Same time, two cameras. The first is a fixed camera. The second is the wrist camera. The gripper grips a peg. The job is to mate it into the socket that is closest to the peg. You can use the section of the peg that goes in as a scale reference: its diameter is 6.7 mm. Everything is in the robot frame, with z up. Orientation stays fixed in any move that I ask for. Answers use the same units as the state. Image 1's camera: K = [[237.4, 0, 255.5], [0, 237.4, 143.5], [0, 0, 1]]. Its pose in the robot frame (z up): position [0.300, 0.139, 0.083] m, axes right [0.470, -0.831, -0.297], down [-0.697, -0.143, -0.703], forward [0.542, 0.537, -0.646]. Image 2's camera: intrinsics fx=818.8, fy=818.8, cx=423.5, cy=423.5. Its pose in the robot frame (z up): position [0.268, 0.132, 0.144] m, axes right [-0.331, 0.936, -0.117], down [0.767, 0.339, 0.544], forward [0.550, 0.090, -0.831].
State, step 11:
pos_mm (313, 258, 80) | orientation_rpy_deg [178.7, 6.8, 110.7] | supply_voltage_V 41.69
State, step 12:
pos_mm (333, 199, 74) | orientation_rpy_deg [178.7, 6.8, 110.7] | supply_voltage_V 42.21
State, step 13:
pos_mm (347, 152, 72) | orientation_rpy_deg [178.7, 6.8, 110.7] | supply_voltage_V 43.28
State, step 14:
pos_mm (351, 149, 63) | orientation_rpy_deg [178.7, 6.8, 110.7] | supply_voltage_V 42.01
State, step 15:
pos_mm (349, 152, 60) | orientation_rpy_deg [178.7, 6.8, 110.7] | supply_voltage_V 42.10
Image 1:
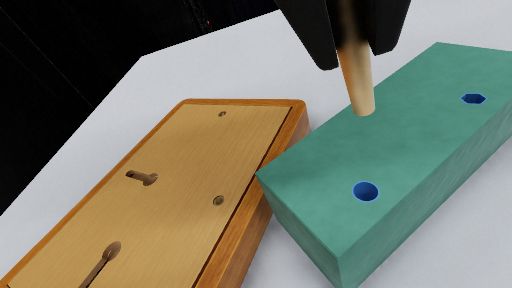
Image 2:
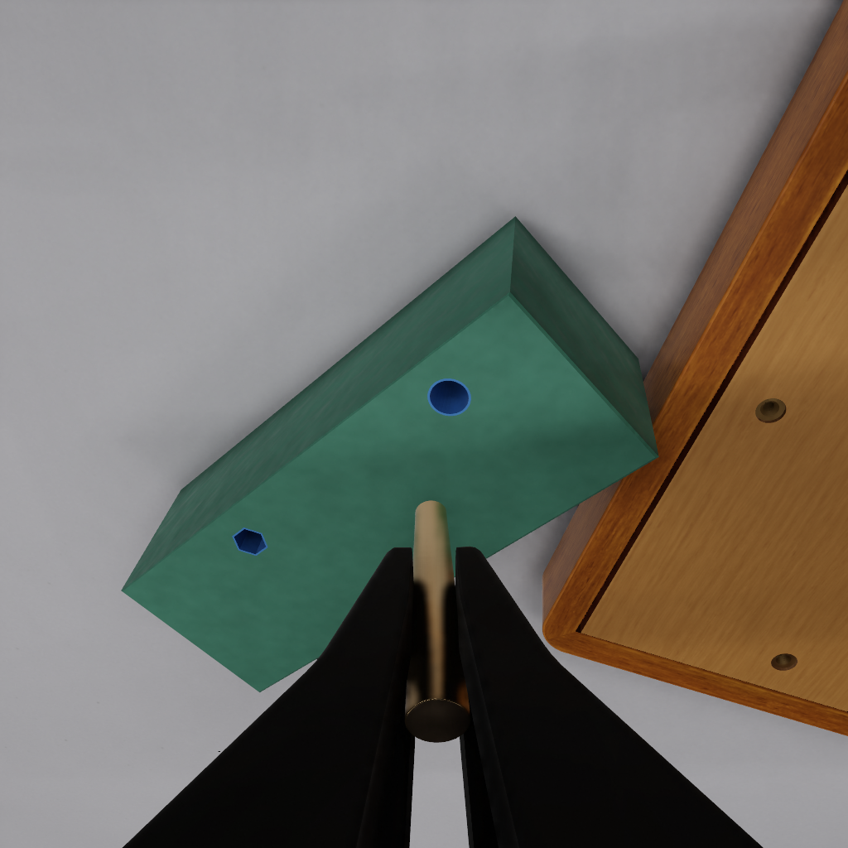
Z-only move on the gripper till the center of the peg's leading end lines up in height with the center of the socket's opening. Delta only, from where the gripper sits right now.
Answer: (0, 0, -32)

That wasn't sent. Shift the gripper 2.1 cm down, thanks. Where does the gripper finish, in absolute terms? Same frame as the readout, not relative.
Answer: (349, 152, 39)
